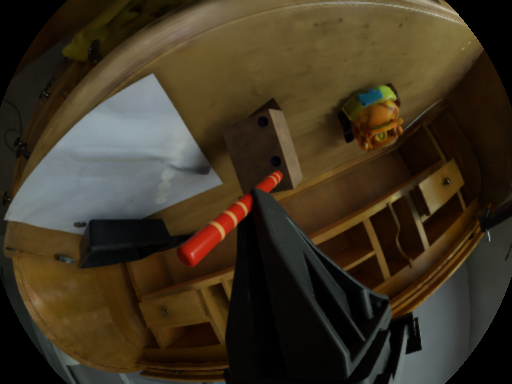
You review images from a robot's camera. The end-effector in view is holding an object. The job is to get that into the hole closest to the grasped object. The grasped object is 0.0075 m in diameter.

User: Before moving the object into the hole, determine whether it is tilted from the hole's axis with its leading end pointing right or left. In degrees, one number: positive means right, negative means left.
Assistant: -1
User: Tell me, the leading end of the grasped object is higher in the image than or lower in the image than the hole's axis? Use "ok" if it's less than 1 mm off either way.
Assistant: Lower
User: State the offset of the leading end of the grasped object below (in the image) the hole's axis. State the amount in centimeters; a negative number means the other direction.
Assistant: 0.42
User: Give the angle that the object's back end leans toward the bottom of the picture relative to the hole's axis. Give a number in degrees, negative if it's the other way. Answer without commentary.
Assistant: 0
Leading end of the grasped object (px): (277, 175)
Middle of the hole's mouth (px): (275, 161)
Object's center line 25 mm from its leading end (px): (263, 188)
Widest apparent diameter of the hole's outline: 11 px
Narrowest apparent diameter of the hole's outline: 10 px
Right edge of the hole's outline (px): (280, 162)
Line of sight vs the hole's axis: 23°
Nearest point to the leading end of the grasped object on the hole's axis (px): (265, 167)
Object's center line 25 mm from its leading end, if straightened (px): (262, 188)
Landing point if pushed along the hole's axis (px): (286, 168)
